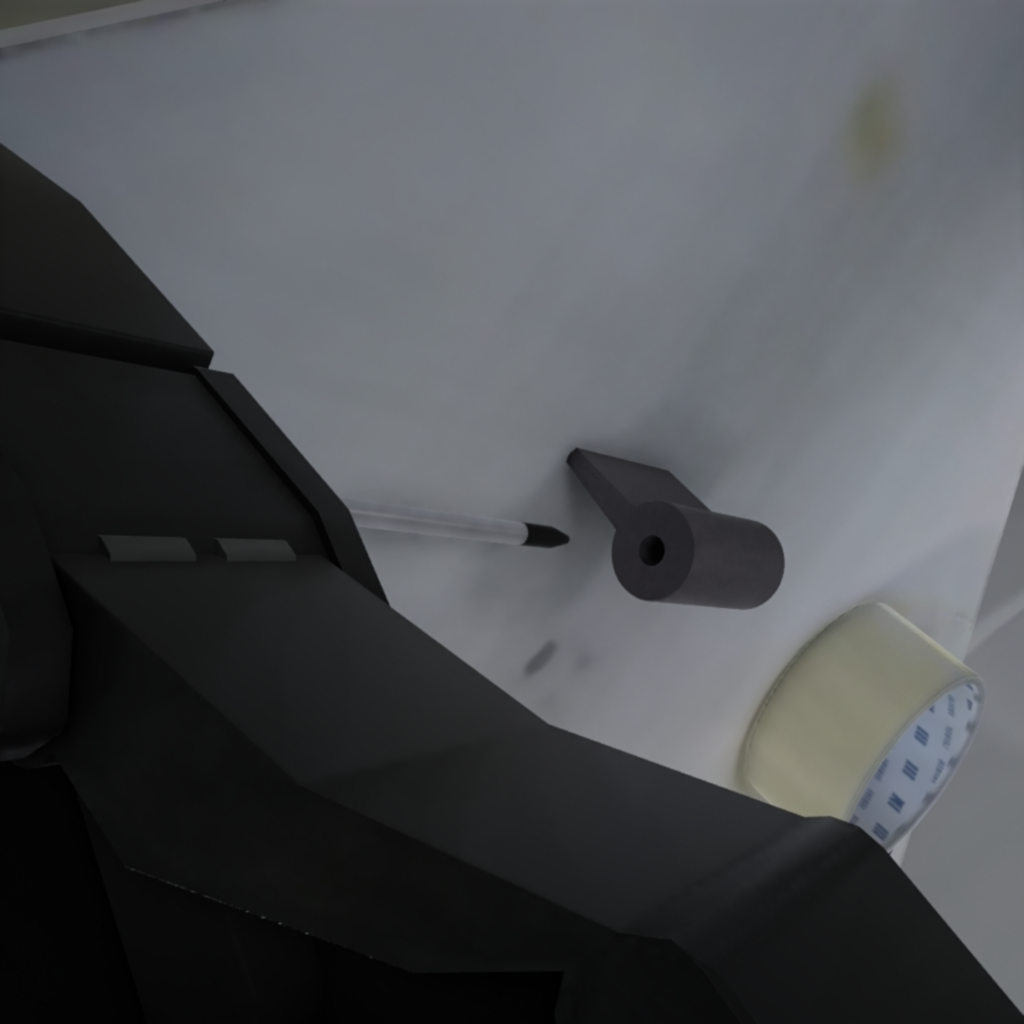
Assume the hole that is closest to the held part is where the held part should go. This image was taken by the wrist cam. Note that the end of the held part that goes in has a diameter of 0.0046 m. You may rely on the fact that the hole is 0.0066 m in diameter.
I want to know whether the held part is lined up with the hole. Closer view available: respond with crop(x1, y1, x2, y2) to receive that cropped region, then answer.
crop(400, 380, 710, 690)
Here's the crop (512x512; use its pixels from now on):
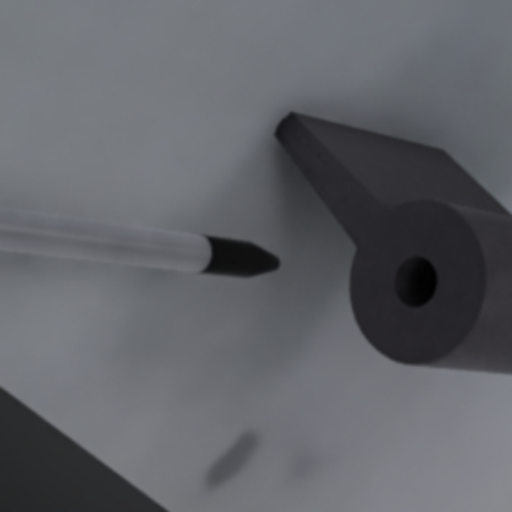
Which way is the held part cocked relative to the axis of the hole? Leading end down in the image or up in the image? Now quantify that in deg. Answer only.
up, 0.6°
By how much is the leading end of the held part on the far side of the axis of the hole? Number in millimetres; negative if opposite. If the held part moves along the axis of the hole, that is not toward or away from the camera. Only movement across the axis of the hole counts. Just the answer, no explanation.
6
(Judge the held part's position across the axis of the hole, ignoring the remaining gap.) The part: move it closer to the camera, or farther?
Closer
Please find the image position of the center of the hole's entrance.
(415, 281)
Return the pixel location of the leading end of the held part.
(276, 263)
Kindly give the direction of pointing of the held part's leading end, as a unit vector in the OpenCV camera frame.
[0.65, 0.10, 0.75]
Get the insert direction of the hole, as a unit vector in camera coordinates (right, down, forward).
[0.66, 0.11, 0.74]
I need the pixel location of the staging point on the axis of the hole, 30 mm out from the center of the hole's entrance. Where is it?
(270, 260)
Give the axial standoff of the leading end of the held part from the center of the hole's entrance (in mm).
21 mm
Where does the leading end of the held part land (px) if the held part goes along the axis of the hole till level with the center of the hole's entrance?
(377, 278)
